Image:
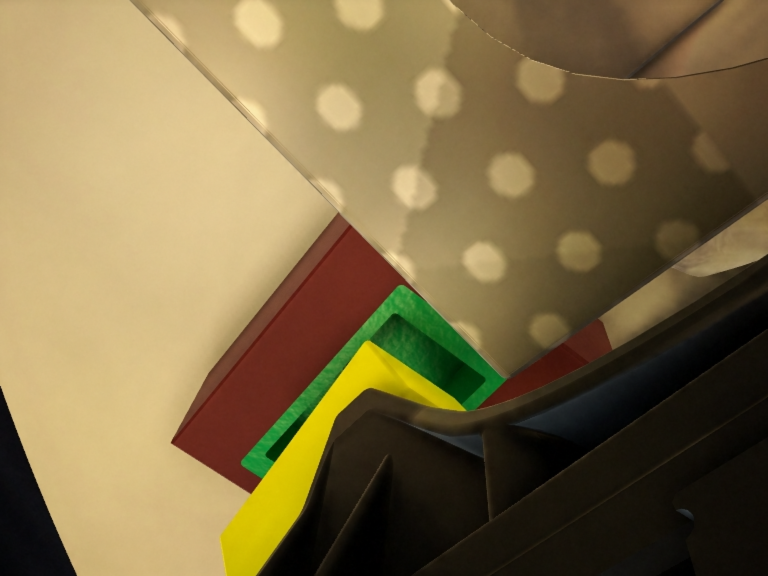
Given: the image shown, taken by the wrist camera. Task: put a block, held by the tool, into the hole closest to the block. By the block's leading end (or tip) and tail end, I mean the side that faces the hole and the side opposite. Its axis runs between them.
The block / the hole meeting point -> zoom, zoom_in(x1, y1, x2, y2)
zoom_in(120, 166, 530, 576)
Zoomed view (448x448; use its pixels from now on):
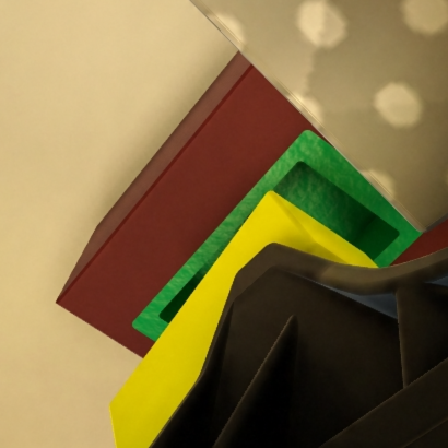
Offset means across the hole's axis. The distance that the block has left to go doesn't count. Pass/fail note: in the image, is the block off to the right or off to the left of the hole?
Off to the left
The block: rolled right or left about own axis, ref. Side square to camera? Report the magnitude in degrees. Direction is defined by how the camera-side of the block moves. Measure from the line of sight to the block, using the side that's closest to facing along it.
Left, 29°
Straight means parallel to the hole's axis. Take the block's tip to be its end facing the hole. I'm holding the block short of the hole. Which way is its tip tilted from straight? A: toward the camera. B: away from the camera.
B
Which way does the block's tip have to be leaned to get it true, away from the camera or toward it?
Toward
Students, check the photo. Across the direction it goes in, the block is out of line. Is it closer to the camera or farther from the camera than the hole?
Closer
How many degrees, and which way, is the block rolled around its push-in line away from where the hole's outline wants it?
2° clockwise.
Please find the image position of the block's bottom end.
(240,327)
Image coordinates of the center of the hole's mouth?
(274,276)
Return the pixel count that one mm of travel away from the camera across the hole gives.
3.3
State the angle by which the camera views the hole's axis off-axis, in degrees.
36°
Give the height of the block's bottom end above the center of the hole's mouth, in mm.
24.4 mm
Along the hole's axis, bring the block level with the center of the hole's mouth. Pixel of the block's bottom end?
(253,264)
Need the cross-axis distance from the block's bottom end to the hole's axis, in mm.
6.0 mm
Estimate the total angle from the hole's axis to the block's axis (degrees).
24°
